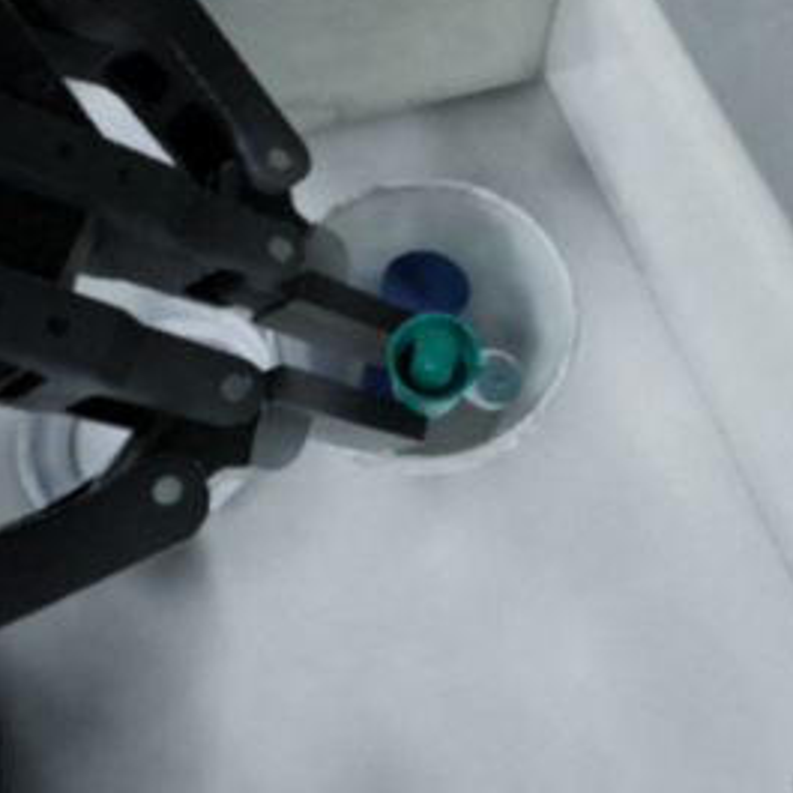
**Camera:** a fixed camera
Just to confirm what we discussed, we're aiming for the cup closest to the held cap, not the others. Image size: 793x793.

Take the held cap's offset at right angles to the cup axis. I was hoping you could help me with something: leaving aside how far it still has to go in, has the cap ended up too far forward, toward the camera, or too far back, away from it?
forward
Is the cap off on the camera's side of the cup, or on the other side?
the camera's side
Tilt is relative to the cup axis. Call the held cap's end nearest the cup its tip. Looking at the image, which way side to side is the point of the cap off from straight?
Left
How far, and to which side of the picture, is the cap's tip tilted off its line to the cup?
5° to the left
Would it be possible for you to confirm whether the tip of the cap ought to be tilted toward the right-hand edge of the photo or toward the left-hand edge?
It ought to be tilted toward the right-hand edge.
